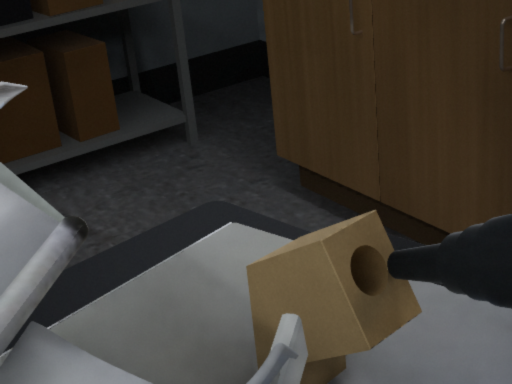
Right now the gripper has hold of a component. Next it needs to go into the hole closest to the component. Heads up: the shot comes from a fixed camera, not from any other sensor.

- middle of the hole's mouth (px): [369, 270]
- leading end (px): [398, 264]
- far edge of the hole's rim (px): [386, 265]
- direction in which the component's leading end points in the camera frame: [-0.53, 0.09, 0.84]
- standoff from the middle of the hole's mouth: 6.9 mm
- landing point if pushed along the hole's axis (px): [384, 268]
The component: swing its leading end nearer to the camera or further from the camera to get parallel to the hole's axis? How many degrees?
nearer, 8°
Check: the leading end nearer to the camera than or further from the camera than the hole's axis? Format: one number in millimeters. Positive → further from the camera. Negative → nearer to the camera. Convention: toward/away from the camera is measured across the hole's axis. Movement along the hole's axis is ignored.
7.5
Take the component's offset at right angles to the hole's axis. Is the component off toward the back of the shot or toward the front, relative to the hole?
Toward the back
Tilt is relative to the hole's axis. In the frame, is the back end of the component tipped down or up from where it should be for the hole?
down
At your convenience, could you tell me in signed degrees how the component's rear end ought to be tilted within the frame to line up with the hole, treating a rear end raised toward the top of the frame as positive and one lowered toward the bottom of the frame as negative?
+9°
